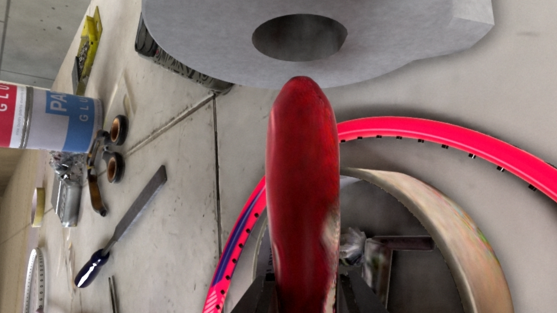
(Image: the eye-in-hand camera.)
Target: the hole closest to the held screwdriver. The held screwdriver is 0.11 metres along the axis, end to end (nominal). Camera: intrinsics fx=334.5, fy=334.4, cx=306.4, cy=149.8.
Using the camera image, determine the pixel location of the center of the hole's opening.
(300, 41)

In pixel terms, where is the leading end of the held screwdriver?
(300, 78)

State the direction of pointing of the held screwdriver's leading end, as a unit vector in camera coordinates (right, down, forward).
[-0.03, -0.99, 0.12]

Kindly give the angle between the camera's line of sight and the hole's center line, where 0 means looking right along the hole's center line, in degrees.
62

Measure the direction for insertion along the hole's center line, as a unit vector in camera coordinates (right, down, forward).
[-0.03, -0.99, 0.17]

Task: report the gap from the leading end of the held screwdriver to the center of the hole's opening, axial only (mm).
8.2

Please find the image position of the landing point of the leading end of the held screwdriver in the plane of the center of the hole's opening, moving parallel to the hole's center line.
(299, 51)

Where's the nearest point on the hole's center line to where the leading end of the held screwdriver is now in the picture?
(301, 69)

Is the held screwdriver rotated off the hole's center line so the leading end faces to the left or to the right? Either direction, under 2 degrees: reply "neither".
neither

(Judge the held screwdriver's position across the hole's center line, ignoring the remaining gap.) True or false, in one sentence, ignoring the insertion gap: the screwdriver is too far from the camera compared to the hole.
True, it is too far from the camera.

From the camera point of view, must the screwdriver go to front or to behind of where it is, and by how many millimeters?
To front, 5.9 mm

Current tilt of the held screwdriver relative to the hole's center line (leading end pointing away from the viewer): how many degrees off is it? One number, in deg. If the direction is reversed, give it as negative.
-3

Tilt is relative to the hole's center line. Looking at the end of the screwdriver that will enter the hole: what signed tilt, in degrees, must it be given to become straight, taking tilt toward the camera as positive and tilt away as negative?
-3°
